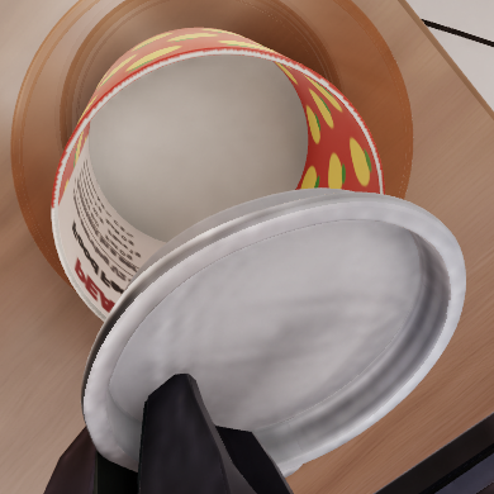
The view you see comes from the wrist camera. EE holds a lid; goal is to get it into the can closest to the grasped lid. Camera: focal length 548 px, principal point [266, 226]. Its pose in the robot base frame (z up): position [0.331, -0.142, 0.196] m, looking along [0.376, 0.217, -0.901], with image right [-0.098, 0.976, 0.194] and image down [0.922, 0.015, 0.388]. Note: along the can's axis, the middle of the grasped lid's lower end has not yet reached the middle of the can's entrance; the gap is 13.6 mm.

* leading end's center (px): [272, 326]
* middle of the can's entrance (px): [227, 221]
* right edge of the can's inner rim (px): [377, 167]
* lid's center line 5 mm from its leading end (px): [283, 347]
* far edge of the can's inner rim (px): [272, 345]
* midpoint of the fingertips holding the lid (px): [158, 430]
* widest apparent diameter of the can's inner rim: 325 px
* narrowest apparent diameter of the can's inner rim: 296 px
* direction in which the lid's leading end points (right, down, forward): [-0.36, -0.59, 0.72]
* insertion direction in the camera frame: [-0.19, -0.39, 0.90]
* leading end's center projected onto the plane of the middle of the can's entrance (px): [258, 288]

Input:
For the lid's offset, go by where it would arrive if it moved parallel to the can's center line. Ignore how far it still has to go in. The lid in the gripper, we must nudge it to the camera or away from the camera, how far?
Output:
To the camera, 15.9 mm.

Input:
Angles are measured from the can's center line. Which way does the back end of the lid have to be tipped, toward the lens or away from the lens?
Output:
Toward the lens

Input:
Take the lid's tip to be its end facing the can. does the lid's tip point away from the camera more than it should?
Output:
no

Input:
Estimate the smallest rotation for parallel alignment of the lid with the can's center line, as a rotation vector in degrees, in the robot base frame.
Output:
[12, -14, 0]

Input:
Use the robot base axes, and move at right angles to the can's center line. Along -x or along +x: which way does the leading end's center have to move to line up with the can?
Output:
-x

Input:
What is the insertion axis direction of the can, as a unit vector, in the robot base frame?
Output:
[0.00, 0.00, -1.00]

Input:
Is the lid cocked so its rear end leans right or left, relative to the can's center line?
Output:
right

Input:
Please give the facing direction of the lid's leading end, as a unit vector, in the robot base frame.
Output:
[-0.24, -0.21, -0.95]
